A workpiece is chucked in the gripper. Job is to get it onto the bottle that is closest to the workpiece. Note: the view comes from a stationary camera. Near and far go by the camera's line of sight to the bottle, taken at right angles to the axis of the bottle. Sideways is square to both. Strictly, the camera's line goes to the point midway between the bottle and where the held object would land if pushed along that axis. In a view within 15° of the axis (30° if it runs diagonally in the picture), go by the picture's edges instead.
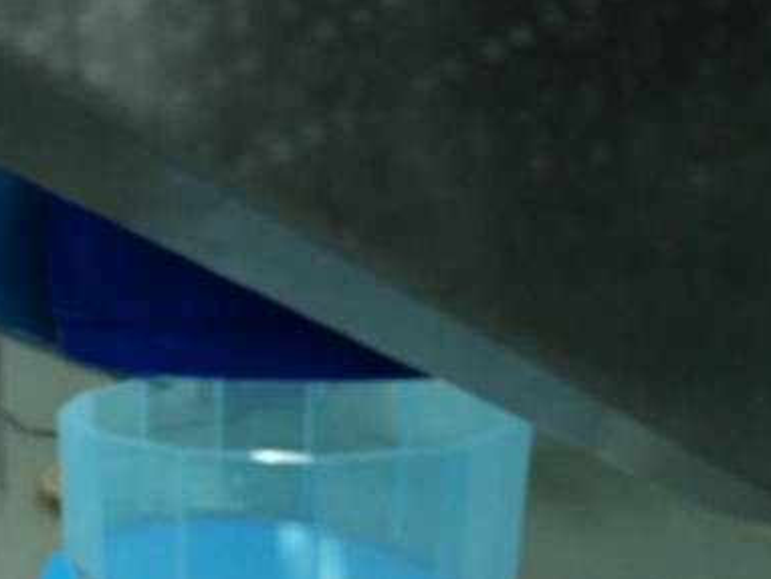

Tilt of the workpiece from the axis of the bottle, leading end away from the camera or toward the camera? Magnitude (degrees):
toward, 1 degree

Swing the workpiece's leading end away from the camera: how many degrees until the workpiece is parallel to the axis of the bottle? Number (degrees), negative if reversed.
+1

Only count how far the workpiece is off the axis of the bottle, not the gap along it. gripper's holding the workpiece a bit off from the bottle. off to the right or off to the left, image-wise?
to the right

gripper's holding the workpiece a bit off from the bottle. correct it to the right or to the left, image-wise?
to the left

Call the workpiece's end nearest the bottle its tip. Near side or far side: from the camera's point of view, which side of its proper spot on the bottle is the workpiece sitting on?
Near side

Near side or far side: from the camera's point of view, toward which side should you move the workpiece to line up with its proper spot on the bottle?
Far side

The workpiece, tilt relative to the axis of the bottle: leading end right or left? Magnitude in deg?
left, 1 degree
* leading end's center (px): [297, 343]
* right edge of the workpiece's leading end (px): [643, 336]
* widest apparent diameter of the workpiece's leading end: 603 px
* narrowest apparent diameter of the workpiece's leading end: 67 px
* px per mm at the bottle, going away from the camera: 2.4
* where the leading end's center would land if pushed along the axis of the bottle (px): [294, 409]
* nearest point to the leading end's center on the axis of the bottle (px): [258, 342]
